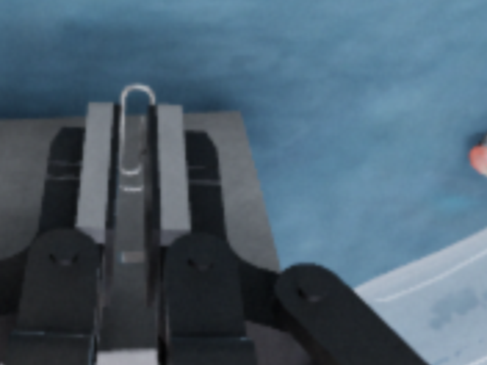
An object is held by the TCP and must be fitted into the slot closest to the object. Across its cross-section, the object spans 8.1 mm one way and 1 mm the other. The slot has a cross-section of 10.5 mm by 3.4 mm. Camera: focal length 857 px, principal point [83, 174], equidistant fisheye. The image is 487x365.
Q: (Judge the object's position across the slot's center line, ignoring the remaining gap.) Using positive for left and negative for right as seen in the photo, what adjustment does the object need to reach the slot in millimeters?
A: -4.0 mm

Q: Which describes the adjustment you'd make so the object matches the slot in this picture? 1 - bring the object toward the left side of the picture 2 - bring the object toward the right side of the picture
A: 2

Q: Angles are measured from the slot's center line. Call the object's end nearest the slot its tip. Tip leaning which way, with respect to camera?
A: Toward the camera.

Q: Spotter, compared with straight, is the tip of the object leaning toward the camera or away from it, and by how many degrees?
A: Toward the camera, 3.0°

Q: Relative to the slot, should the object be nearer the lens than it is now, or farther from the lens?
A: Farther

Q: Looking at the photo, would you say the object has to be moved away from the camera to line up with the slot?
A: Yes
